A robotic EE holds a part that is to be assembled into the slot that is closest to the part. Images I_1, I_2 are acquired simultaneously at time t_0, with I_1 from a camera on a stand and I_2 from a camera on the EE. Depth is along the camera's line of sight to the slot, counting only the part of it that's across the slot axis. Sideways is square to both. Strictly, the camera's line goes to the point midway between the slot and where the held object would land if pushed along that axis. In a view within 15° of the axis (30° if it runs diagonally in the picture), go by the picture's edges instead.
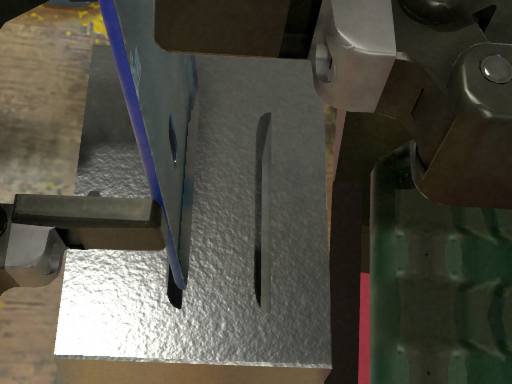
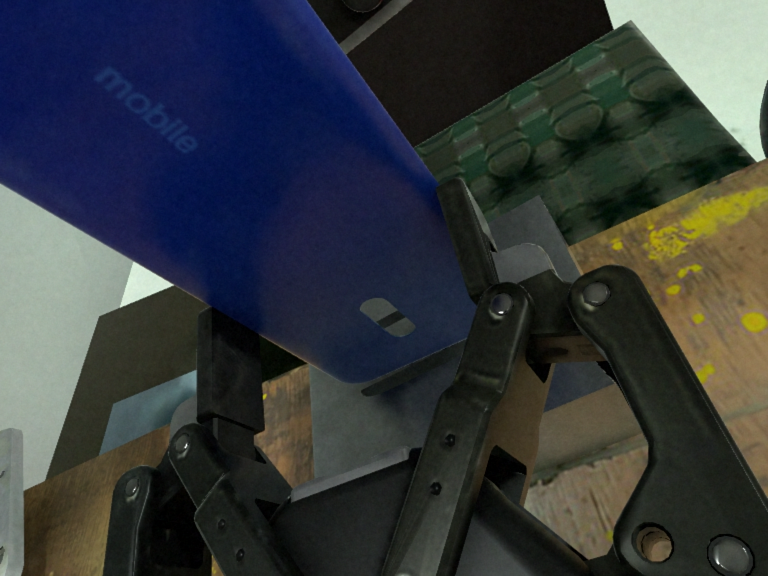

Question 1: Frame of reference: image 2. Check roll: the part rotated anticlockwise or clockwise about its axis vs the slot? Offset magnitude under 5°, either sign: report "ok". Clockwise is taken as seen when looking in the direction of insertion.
ok
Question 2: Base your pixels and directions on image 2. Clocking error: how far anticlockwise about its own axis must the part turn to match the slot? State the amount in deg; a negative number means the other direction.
1
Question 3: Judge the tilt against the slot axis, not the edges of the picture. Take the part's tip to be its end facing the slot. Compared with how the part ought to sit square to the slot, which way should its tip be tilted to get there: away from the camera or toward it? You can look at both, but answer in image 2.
Toward it
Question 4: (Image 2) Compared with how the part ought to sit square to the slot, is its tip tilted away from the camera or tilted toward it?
Away from the camera
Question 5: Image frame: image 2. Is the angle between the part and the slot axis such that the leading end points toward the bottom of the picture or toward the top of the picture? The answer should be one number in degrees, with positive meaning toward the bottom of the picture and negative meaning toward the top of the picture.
-1
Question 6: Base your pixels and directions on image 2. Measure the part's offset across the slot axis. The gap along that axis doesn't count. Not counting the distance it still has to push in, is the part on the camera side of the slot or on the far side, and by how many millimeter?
On the far side, 4 mm.
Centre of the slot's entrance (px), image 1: (179, 201)
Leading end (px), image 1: (187, 190)
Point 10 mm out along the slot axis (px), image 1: (179, 188)
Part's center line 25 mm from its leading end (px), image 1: (182, 157)
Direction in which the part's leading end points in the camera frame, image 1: [0.00, 0.42, 0.91]
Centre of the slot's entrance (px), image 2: (445, 356)
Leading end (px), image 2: (432, 350)
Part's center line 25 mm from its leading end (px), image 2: (402, 324)
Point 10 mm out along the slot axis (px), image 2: (432, 344)
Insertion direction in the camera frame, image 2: [0.55, 0.51, 0.66]
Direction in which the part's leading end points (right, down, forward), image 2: [0.50, 0.45, 0.74]
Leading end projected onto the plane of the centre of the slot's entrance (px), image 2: (436, 353)
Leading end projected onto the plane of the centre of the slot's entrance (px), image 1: (187, 193)
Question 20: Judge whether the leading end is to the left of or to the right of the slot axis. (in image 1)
Right
